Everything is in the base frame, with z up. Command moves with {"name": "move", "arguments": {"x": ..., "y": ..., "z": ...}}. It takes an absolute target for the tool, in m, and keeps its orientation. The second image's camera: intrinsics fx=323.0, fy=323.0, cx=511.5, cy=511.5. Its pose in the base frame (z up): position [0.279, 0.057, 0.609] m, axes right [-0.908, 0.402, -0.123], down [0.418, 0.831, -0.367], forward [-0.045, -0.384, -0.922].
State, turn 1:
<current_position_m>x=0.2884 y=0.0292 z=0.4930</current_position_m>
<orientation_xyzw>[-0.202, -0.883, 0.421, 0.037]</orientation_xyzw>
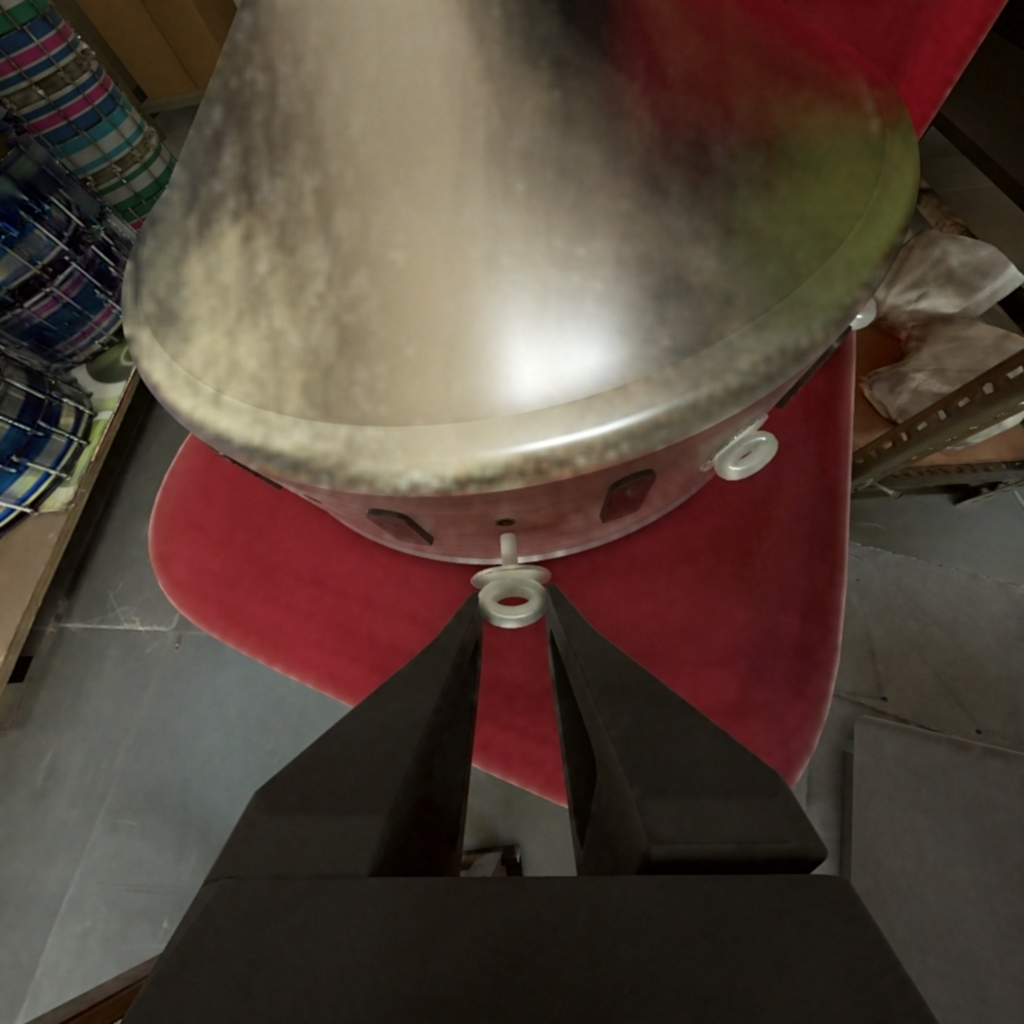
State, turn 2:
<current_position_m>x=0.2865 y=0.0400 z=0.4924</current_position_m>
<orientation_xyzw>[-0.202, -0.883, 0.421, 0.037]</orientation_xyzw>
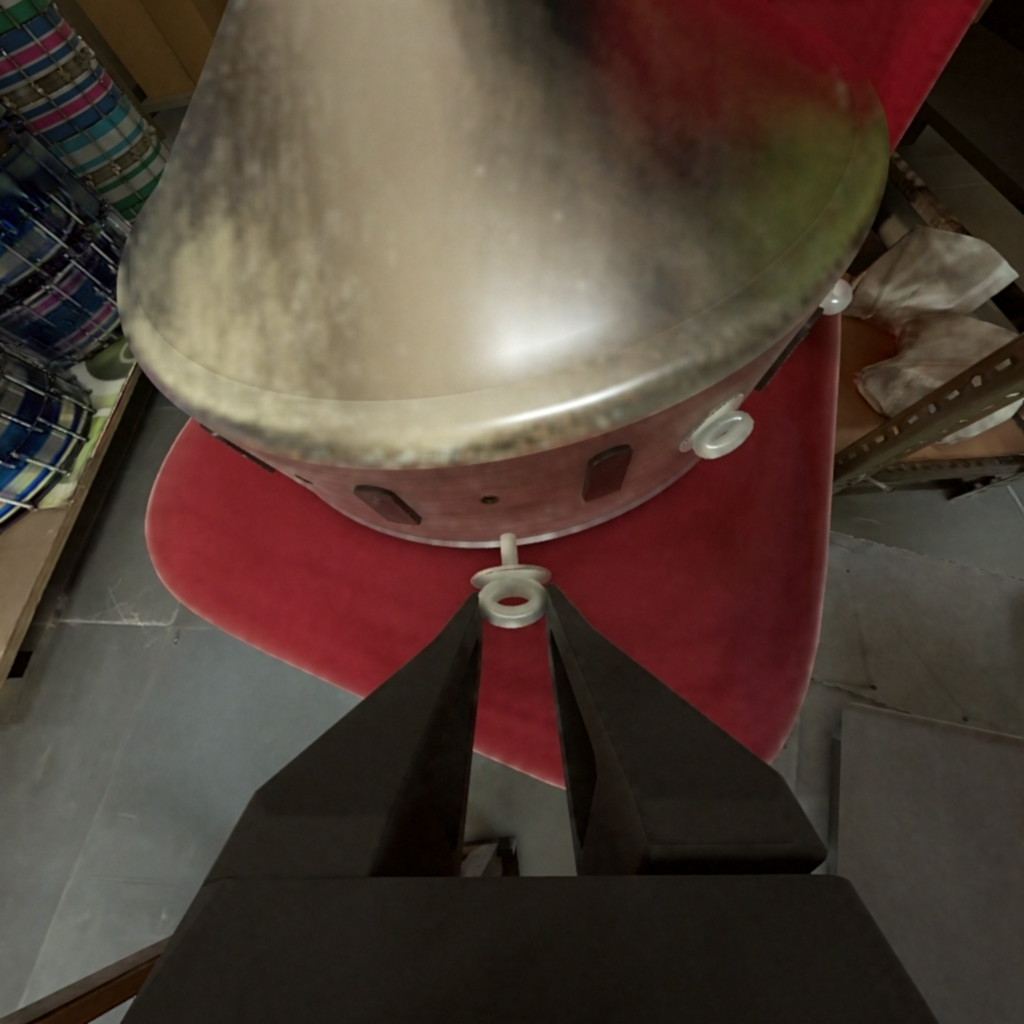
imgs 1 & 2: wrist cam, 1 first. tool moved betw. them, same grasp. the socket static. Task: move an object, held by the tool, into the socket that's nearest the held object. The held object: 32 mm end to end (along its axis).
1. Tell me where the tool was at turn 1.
x=0.2884 y=0.0292 z=0.4930
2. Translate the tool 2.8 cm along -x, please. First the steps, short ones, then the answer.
Now at x=0.2865 y=0.0400 z=0.4924
Move by x=-0.0280 y=0.0000 z=0.0000
x: 0.2865 - 0.0280 = 0.2585
y: 0.0400 + 0.0000 = 0.0400
z: 0.4924 + 0.0000 = 0.4924
=> {"name": "move", "arguments": {"x": 0.2585, "y": 0.0400, "z": 0.4924}}
